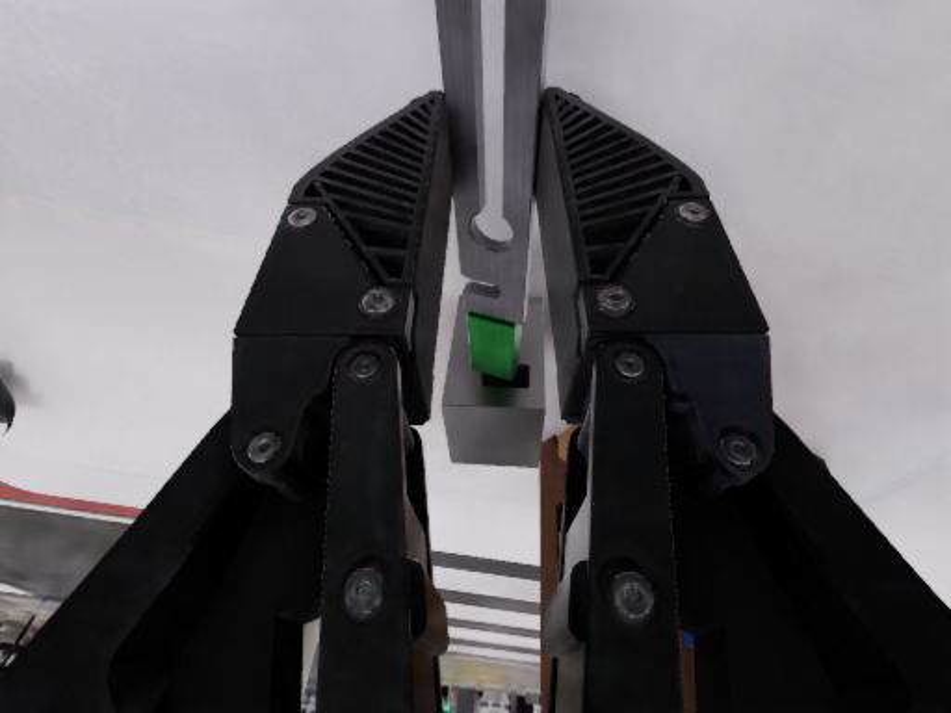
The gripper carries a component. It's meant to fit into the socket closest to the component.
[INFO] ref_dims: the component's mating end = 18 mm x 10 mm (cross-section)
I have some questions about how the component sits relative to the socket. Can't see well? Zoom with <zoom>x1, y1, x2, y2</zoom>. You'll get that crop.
<zoom>380, 220, 600, 440</zoom>
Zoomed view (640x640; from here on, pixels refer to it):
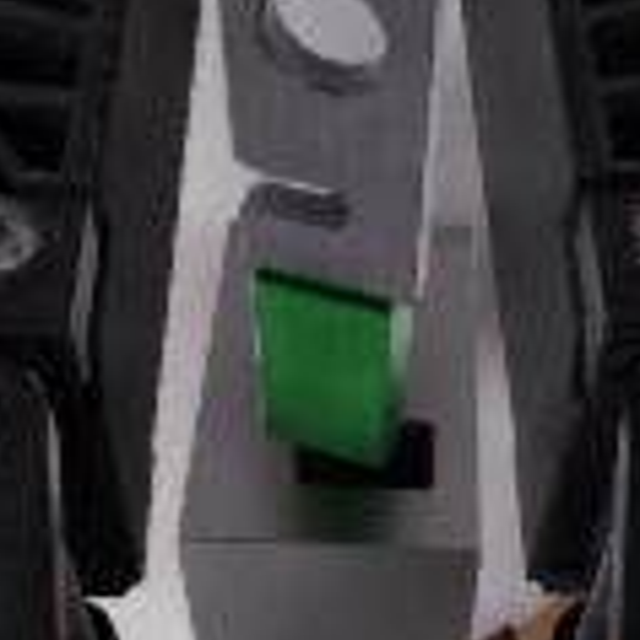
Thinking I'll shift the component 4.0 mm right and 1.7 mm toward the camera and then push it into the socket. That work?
Not yet. Swing the component's rear end 7° away from the camera, pivoting on its leading end. Turn it 16° counterclockwise, as seen from its rear end. Then make that move, and push it straight in.
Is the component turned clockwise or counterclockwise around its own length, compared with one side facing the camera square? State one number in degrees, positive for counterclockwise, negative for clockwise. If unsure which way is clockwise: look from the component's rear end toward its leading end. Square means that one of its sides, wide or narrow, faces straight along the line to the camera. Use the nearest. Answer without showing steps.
-20
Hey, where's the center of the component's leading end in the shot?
(334, 427)
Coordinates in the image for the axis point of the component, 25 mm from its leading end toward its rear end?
(333, 319)
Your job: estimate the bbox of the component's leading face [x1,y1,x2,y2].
[262, 383, 405, 472]
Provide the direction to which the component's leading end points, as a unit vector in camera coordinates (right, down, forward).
[0.04, 0.57, 0.82]
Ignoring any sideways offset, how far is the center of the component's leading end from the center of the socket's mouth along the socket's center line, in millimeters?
3.8 mm
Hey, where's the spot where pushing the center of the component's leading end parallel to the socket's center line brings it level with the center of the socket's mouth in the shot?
(334, 444)
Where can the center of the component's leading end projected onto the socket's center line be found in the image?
(362, 435)
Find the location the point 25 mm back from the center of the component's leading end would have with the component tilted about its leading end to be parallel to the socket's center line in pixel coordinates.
(332, 302)
